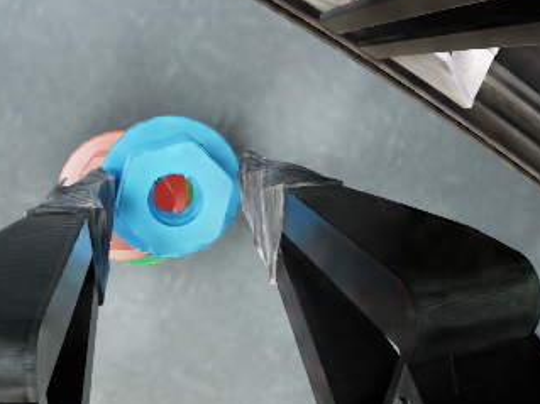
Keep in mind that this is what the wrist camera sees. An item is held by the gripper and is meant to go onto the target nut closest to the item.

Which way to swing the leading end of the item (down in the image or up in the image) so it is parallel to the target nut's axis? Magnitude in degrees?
Down, 4°
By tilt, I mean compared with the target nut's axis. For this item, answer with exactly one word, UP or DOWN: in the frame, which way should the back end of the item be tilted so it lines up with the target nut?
UP
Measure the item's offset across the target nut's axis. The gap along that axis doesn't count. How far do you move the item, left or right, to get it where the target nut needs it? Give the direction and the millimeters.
12 mm left
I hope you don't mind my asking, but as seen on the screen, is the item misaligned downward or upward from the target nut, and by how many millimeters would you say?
Upward, 5 mm
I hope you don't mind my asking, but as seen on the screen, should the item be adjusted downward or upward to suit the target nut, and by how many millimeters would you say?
Downward, 5 mm
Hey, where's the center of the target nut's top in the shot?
(121, 203)
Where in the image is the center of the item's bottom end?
(170, 186)
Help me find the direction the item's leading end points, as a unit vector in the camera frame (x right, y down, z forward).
[-0.01, -0.16, 0.99]
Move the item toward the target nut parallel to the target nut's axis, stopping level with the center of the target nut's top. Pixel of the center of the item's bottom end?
(169, 184)
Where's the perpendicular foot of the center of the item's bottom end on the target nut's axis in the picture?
(121, 206)
